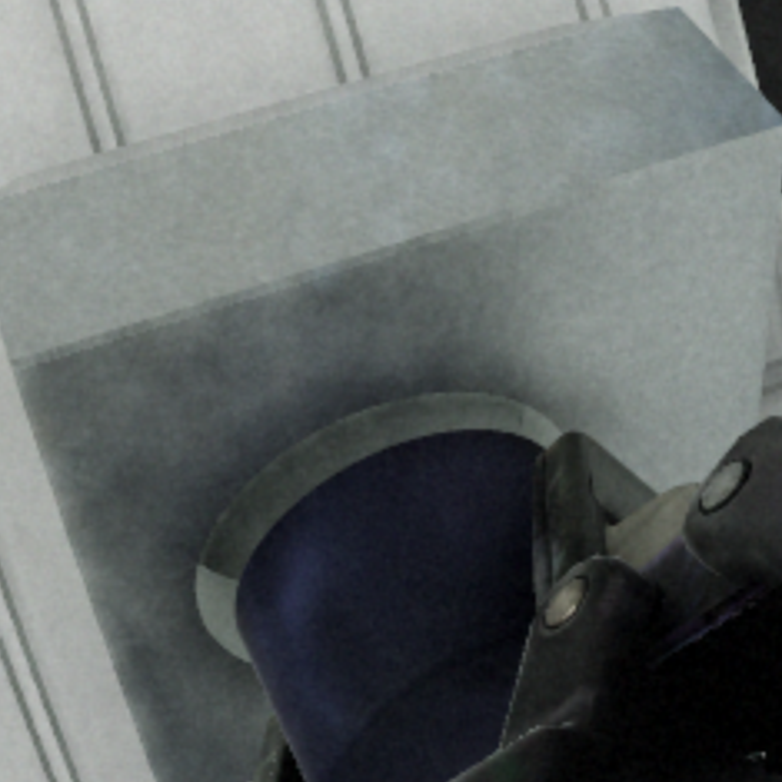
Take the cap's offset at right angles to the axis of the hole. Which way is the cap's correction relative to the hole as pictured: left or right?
Left

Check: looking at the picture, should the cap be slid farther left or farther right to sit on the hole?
Farther left

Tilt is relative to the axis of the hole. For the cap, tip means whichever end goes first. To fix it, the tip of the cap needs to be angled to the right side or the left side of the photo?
It needs to be angled to the right side.

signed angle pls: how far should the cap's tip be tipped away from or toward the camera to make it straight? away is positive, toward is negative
+3°

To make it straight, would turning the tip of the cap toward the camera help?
No

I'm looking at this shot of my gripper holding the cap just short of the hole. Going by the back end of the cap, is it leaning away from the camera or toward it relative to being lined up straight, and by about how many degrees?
Away from the camera, 3°

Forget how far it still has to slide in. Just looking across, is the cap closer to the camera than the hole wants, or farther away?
farther away
